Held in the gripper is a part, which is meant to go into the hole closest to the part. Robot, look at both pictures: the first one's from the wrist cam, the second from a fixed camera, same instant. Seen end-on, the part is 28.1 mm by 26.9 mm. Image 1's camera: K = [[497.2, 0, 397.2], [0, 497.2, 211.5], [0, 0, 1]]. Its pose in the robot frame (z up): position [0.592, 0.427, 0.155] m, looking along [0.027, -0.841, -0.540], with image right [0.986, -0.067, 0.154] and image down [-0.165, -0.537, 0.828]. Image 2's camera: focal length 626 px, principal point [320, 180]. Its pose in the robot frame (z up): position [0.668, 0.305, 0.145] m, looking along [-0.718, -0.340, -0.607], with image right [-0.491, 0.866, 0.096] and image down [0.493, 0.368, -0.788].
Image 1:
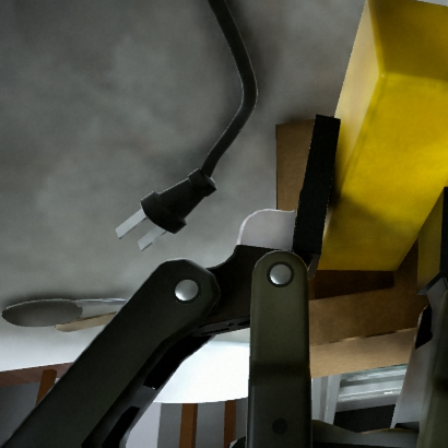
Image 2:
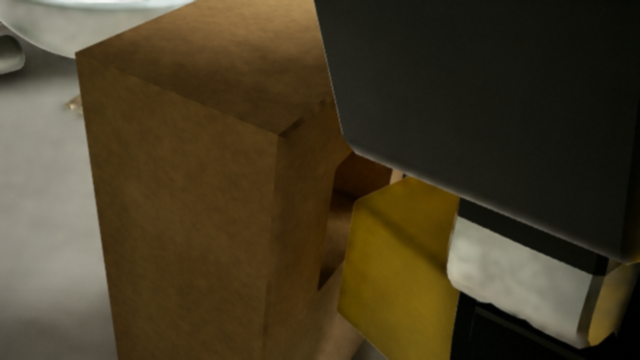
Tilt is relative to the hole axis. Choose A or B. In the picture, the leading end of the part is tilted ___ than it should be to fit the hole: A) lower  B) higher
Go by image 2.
B
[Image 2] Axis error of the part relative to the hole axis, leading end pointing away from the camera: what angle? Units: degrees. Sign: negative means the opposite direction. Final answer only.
17
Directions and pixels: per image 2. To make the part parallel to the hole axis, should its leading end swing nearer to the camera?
yes
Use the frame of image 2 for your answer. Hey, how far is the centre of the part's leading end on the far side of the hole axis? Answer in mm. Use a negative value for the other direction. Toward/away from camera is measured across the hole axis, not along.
-1.9
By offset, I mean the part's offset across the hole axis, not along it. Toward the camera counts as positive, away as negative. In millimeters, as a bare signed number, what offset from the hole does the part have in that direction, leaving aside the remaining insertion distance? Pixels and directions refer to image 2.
1.9
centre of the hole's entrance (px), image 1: [345, 255]
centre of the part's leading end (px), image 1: [353, 235]
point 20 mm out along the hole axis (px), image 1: [336, 226]
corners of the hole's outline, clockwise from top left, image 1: [300, 226], [384, 213], [395, 287], [303, 301]
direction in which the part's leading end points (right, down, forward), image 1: [-0.29, 0.54, 0.79]
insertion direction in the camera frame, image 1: [0.07, 0.54, 0.84]
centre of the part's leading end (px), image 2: [396, 230]
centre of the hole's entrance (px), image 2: [363, 192]
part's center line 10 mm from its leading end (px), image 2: [436, 260]
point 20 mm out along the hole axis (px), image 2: [459, 233]
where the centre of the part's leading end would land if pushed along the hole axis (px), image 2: [352, 211]
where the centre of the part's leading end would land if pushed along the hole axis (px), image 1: [356, 248]
